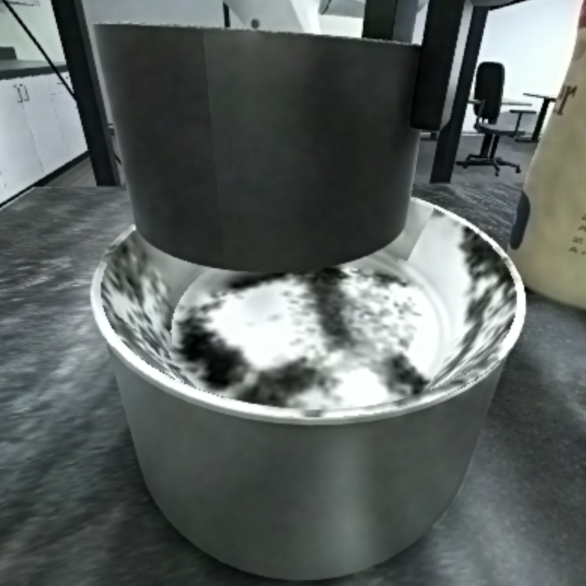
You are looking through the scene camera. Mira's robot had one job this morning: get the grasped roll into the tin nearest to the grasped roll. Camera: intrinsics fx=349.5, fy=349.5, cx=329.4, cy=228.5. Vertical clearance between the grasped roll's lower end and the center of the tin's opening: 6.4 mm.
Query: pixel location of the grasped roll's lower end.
[277, 201]

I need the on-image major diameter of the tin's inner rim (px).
413 px

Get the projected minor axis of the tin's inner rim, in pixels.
223 px

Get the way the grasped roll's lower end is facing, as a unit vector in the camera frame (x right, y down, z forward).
[-0.05, 0.89, 0.45]

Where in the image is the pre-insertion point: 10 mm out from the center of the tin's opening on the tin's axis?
[317, 212]

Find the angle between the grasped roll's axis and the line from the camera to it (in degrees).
67.7 degrees

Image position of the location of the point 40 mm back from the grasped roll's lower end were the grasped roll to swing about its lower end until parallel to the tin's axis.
[276, 73]

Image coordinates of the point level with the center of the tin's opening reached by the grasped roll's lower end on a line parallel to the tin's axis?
[277, 218]

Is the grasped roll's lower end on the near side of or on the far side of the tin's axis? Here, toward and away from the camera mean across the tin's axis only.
Far side

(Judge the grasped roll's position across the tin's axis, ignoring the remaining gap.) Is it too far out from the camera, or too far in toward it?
Too far out from the camera, 17 mm.
